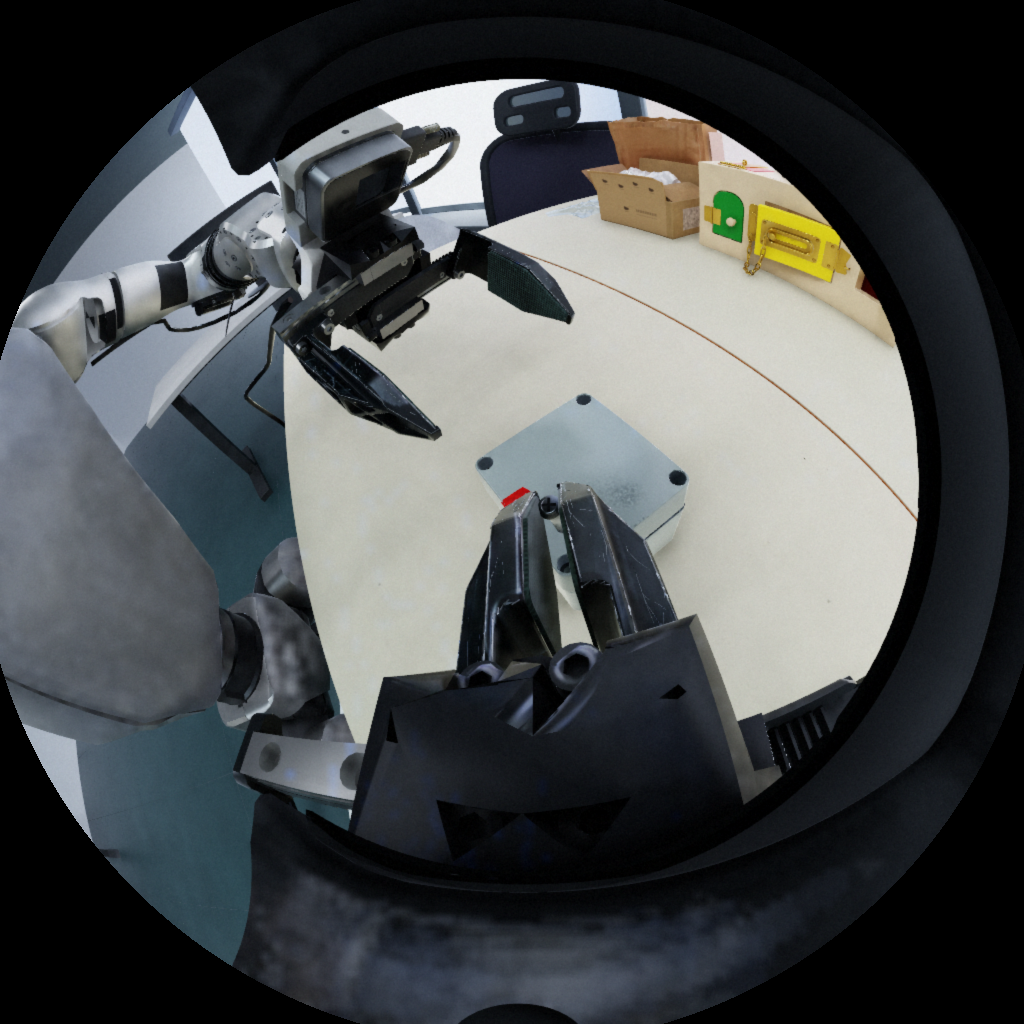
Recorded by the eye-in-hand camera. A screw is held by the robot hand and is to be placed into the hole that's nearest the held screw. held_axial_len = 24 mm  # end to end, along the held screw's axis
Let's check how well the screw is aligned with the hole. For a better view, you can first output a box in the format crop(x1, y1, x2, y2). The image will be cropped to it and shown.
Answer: crop(470, 450, 610, 590)
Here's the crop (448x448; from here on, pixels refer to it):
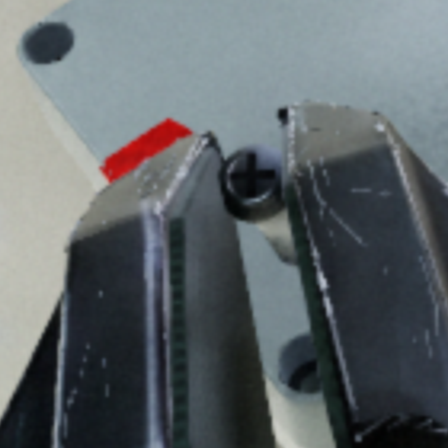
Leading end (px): (297, 250)
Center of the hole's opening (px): (310, 362)
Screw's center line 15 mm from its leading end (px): (271, 206)
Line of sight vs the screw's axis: 19°
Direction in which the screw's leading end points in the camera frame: [0.30, 0.32, 0.90]
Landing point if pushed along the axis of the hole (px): (321, 341)
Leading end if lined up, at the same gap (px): (284, 273)
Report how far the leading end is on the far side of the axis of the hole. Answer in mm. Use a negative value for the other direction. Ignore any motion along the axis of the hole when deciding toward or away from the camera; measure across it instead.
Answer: 2
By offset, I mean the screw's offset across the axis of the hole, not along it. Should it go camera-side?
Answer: Yes.
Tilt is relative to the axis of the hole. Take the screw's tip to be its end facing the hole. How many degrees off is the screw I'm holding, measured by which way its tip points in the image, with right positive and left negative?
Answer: 5°
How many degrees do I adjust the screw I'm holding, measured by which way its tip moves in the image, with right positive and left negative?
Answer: -5°
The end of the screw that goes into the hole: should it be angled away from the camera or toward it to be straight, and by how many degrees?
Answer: Toward the camera, 9°
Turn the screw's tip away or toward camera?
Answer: toward
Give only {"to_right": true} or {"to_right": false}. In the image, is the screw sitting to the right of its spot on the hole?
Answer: {"to_right": true}
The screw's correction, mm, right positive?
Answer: -2 mm
